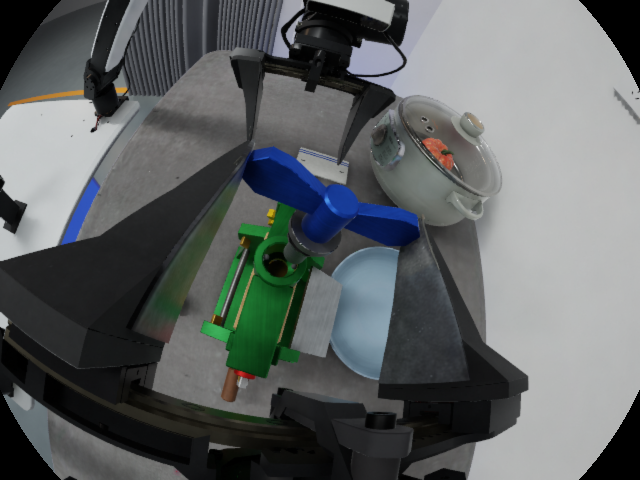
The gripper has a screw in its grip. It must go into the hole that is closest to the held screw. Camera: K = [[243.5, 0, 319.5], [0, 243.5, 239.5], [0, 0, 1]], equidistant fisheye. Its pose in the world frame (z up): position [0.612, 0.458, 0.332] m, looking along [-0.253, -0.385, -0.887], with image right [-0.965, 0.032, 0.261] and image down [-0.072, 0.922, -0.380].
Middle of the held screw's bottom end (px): (293, 254)
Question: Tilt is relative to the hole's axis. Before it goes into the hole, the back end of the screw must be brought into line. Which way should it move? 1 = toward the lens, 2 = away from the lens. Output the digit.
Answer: 1
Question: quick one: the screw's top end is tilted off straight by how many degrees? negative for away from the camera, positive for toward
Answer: -8°
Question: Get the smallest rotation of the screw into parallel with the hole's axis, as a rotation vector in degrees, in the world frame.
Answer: [-4, 11, 0]
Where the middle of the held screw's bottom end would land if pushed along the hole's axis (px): (291, 259)
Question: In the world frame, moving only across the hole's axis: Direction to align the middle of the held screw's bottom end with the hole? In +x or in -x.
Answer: +x
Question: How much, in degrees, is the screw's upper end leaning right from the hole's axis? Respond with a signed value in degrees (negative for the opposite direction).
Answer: 8
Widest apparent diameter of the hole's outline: 36 px
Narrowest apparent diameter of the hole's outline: 34 px
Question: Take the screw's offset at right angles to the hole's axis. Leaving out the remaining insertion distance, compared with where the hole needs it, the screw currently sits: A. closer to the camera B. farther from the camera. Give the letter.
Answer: B
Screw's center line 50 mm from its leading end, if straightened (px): (317, 207)
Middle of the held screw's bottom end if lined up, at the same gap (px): (282, 255)
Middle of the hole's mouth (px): (280, 259)
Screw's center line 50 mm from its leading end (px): (340, 202)
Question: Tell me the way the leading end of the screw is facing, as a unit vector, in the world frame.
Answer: [0.18, 0.07, -0.98]
